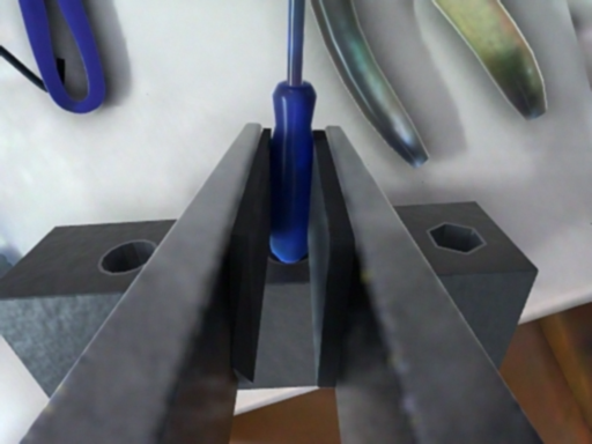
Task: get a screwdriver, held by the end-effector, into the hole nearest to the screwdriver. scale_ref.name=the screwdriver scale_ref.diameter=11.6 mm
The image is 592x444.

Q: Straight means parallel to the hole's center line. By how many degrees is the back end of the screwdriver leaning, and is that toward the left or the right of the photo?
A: 5°, toward the right.
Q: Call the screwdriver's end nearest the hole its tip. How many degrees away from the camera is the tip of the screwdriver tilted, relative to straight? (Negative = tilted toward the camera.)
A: 9°
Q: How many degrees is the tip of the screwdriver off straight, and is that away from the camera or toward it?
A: 9°, away from the camera
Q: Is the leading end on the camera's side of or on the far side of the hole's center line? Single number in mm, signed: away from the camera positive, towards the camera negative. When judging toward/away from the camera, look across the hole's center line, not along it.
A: -8.8
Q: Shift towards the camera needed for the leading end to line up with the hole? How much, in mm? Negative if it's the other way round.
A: -8.8
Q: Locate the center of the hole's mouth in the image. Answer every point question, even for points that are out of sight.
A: (290, 246)
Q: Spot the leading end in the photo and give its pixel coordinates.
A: (289, 253)
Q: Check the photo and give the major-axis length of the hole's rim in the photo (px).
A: 51
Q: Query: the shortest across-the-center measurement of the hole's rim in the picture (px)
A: 30
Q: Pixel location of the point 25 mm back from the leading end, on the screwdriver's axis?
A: (291, 184)
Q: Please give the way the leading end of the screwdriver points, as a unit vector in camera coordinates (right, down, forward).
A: [-0.03, 0.76, 0.65]
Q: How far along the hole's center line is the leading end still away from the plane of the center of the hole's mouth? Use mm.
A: 4.1 mm
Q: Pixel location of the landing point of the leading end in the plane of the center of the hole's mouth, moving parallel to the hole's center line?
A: (290, 263)
